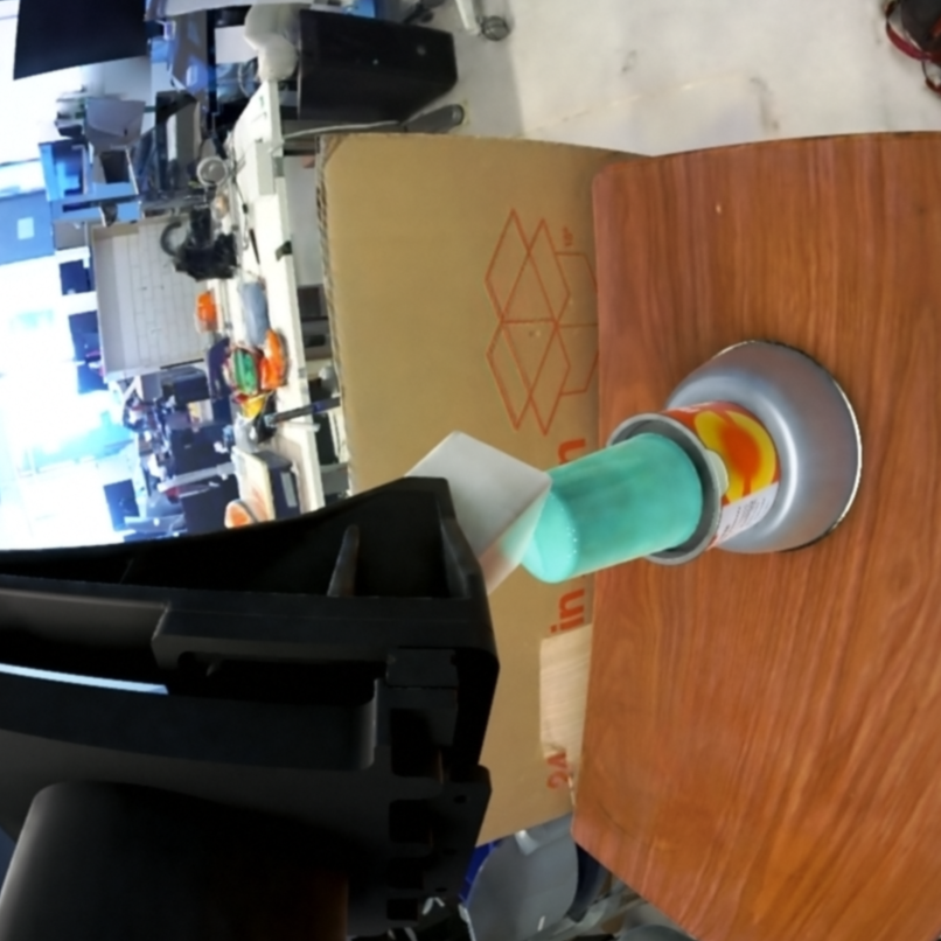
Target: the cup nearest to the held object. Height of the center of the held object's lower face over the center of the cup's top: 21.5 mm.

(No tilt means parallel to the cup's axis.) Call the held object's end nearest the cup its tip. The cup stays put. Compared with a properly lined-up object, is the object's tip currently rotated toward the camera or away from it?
The tip is rotated 20° away from the camera.

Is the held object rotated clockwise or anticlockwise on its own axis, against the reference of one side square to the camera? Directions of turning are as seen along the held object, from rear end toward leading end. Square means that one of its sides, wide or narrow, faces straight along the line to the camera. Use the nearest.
anticlockwise

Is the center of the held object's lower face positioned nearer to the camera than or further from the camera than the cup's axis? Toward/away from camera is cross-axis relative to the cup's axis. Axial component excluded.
nearer

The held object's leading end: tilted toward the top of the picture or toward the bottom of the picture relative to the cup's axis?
up

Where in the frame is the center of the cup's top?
(537, 531)

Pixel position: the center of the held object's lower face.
(489, 496)

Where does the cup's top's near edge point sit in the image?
(572, 522)

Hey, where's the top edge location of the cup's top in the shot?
(522, 479)

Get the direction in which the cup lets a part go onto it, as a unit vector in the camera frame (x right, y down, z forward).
[0.85, -0.23, 0.48]

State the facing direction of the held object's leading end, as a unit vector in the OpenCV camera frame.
[0.52, -0.44, 0.73]

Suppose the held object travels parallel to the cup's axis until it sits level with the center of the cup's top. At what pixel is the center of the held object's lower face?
(540, 483)

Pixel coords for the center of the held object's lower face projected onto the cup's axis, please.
(489, 548)

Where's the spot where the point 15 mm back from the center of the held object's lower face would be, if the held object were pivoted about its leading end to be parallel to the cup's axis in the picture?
(450, 507)
